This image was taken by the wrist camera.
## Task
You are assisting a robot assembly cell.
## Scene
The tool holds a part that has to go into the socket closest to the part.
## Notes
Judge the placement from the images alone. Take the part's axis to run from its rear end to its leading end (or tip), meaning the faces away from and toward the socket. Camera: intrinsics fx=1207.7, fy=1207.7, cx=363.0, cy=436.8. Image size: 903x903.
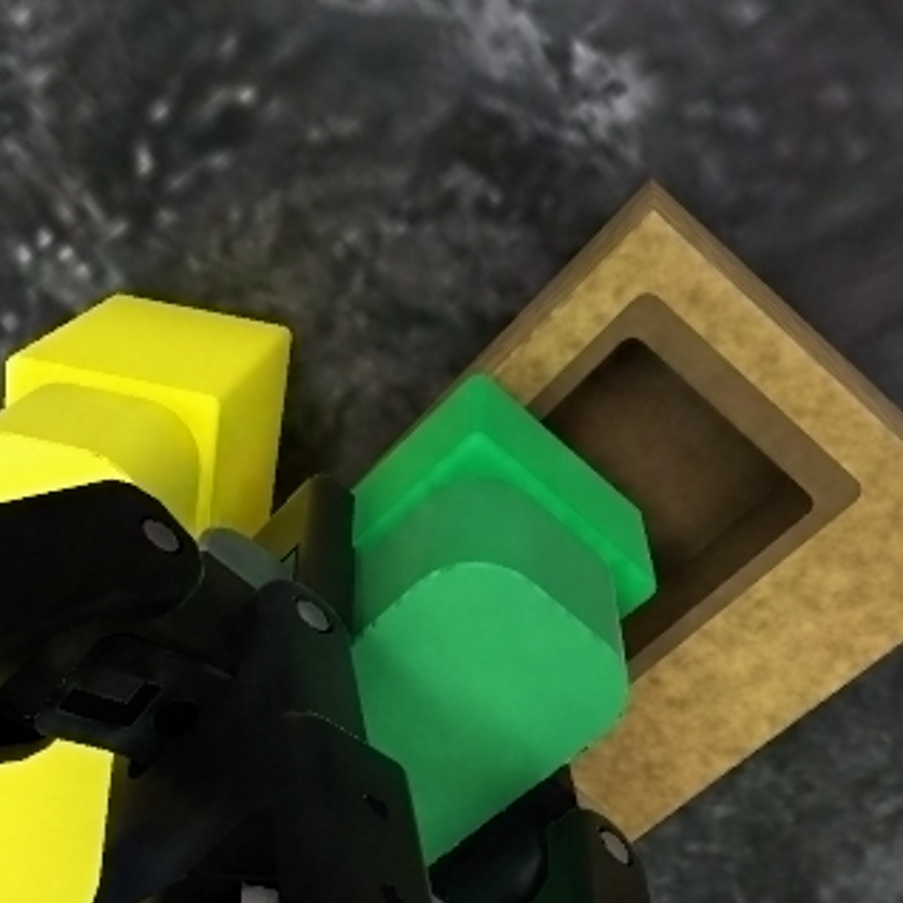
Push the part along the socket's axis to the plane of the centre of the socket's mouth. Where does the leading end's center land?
(409, 573)
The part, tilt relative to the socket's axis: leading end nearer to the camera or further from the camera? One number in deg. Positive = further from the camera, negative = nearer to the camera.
-4
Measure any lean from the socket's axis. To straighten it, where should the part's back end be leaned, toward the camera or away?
It should be leaned toward the camera.
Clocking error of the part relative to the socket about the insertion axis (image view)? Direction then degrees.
CW 2 deg
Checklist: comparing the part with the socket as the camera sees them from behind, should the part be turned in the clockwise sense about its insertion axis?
No
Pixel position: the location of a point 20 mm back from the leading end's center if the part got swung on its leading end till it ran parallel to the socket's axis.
(377, 656)
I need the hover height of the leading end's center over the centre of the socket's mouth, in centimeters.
0.39
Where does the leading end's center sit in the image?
(405, 585)
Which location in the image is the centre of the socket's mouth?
(552, 574)
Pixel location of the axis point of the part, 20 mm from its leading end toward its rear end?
(394, 670)
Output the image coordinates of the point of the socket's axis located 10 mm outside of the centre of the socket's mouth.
(547, 607)
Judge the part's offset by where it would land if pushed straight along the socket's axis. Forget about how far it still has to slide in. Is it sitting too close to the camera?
No
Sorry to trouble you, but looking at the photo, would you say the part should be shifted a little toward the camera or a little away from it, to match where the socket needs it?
toward
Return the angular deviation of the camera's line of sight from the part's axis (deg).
33
